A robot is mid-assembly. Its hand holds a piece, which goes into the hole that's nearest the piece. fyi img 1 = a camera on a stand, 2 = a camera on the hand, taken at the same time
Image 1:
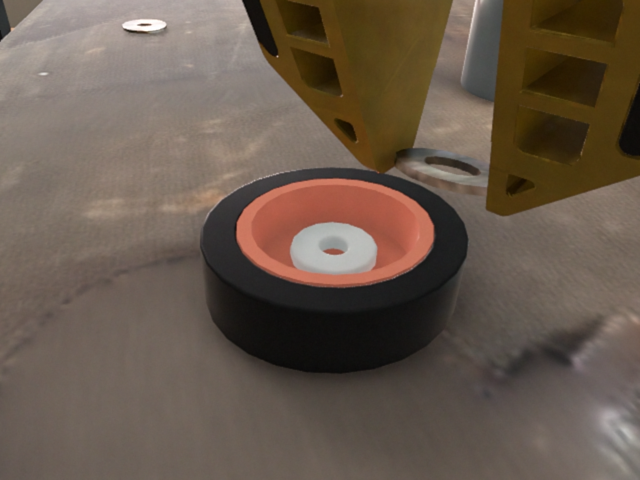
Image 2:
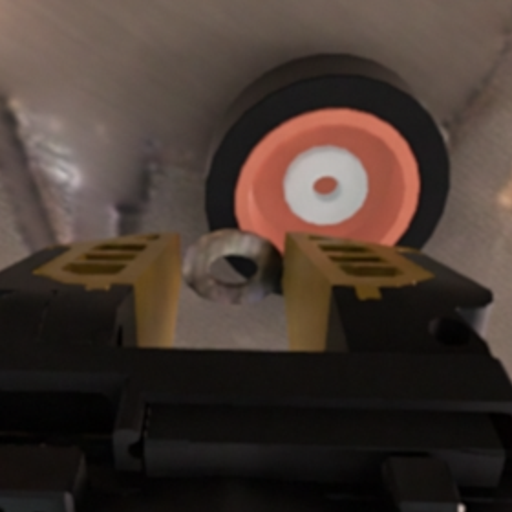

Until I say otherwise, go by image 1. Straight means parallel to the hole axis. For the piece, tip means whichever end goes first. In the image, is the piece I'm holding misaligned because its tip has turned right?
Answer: No
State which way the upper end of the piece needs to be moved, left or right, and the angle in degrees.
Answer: Left, 6 degrees
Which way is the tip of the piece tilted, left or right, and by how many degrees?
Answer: Left, 6 degrees
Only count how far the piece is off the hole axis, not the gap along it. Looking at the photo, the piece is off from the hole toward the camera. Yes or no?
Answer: Yes
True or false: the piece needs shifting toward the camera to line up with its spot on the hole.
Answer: False
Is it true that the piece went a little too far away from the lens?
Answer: No
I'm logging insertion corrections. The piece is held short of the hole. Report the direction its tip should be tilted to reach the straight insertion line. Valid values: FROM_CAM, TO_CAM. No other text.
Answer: FROM_CAM
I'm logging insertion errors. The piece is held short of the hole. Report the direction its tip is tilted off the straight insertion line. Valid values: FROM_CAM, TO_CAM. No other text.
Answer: TO_CAM
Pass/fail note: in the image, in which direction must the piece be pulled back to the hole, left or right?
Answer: Left
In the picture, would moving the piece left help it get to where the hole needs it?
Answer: Yes
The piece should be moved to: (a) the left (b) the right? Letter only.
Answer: a
